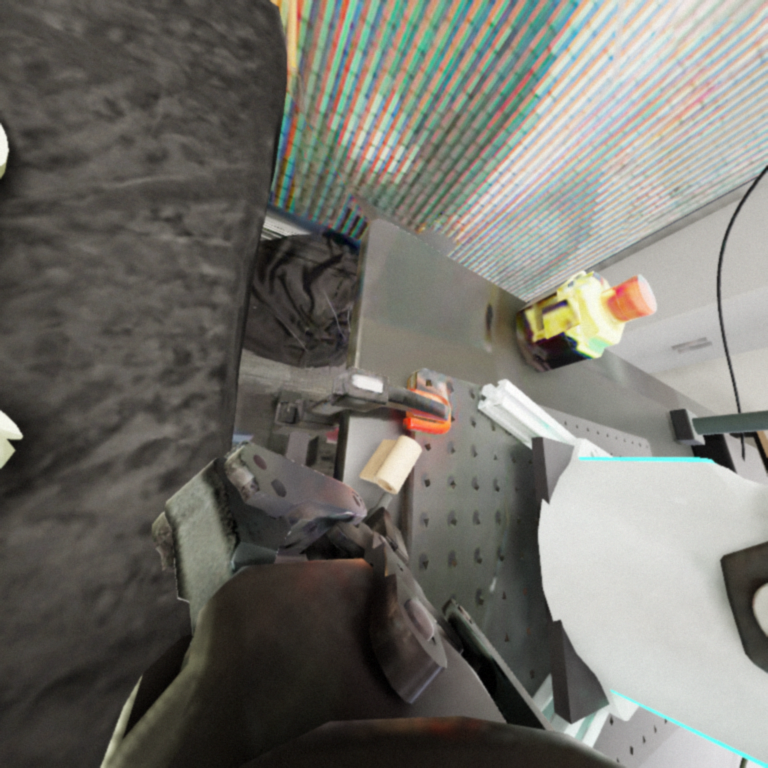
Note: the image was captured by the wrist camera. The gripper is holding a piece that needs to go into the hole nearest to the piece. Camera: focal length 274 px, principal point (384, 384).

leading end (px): (387, 495)
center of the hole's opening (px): (384, 485)
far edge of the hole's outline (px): (383, 487)
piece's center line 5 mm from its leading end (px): (383, 502)
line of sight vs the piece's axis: 70.1°

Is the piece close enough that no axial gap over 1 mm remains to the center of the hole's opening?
no
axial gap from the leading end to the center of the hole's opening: 4.3 mm
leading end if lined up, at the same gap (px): (381, 491)
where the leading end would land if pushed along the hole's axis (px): (391, 488)
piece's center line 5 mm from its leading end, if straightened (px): (383, 502)

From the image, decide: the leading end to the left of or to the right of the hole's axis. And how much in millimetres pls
right, 4.4 mm

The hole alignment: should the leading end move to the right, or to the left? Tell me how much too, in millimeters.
left, 4.4 mm

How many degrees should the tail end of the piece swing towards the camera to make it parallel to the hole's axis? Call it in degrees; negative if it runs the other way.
-5.7

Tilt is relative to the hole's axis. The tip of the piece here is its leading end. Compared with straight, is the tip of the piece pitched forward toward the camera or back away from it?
The tip is pitched back away from the camera.
